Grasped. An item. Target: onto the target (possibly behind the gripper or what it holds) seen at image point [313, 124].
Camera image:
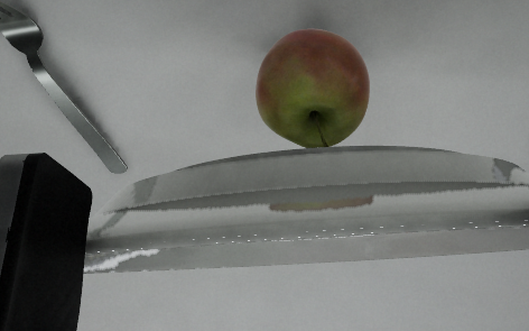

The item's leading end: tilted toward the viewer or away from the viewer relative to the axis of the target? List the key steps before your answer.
If it were straight, the item would be seen about 51° from end-on
It's seen about 81° from end-on
Its rear end leans 81 - 51 = 30° away from the viewer, so its leading end points toward the viewer
Answer: Toward
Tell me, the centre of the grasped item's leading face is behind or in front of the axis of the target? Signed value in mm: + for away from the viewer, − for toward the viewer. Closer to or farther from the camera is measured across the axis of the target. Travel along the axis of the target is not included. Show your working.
Leading end at [313, 186], target at [313, 124]
Gap along the axis ≈ 62.5 mm
Pushed straight on, it lands at [306, 93]
Its miss has a component of 30.9 px toward the viewer
Scale that way ≈ 1.38 px/mm
Offset = 30.9 / 1.38 = 22.4 mm
Answer: -22.4
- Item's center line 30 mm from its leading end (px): [318, 255]
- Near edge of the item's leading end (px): [307, 147]
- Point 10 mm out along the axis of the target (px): [314, 136]
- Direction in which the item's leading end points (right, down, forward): [-0.05, -0.97, 0.24]
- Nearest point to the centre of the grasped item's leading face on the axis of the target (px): [321, 215]
